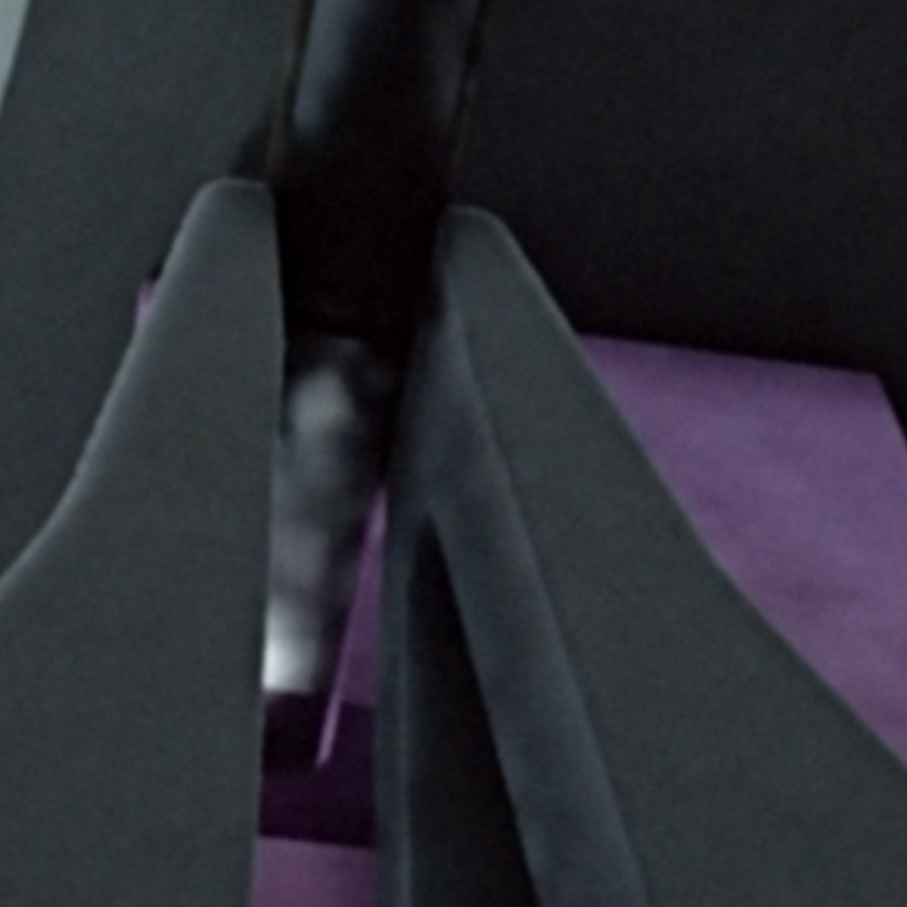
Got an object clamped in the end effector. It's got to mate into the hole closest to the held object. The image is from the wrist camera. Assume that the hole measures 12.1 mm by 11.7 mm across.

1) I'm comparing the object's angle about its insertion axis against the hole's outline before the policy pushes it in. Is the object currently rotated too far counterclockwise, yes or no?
No.

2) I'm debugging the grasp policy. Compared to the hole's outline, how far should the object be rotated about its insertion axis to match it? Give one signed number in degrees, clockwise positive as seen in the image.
-6°

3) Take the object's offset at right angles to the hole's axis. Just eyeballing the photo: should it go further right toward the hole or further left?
It should go further right.

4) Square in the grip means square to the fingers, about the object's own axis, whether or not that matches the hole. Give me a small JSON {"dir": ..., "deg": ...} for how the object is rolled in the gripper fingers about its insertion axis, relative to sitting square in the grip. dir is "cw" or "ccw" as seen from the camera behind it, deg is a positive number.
{"dir": "cw", "deg": 6}

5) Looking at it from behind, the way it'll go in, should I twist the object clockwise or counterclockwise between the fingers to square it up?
counterclockwise

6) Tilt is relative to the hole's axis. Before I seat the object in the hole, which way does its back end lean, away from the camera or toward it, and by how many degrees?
Toward the camera, by 9 degrees.

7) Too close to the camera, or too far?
Too far.

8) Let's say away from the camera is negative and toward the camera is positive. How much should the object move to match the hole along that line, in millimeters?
+2 mm

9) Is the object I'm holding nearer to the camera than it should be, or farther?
It's farther than it should be.
